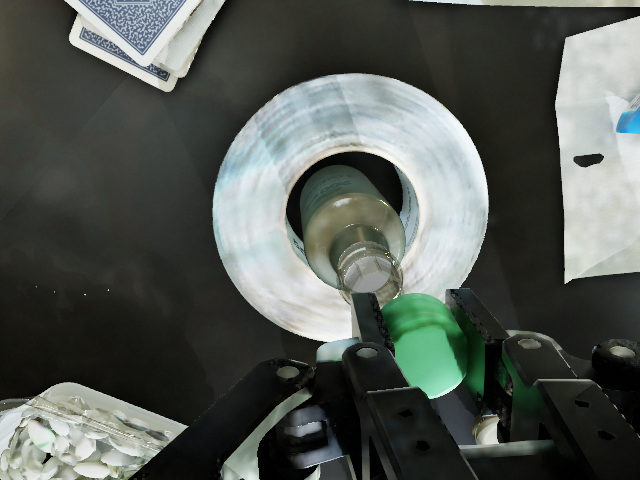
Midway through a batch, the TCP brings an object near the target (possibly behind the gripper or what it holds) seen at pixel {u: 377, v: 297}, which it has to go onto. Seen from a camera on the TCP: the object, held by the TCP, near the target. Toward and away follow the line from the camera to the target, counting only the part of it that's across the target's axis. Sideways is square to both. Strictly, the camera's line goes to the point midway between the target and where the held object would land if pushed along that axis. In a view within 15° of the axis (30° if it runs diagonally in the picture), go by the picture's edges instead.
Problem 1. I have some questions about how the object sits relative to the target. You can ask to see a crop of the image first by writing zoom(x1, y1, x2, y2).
zoom(310, 240, 470, 400)
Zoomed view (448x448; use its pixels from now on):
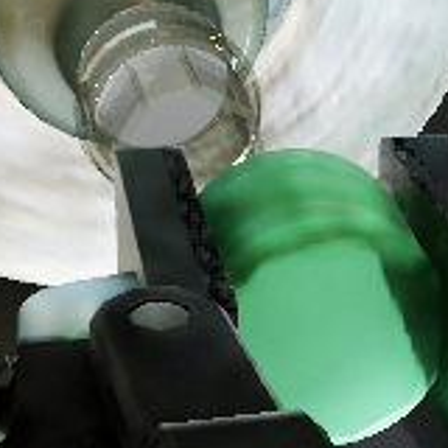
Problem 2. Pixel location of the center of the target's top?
[189, 160]
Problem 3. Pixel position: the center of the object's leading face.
[287, 251]
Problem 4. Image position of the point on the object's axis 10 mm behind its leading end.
[307, 299]
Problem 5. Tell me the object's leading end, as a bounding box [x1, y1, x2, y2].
[173, 147, 402, 350]
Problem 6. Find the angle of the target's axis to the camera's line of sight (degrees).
24
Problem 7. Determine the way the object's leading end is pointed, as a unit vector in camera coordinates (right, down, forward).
[-0.05, -0.33, 0.94]
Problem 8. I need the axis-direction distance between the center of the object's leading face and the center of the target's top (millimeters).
27
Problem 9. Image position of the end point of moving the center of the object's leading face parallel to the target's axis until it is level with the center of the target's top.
[240, 157]
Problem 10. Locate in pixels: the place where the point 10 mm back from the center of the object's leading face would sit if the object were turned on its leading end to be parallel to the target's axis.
[309, 294]
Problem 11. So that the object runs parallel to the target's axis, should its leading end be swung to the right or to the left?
Left
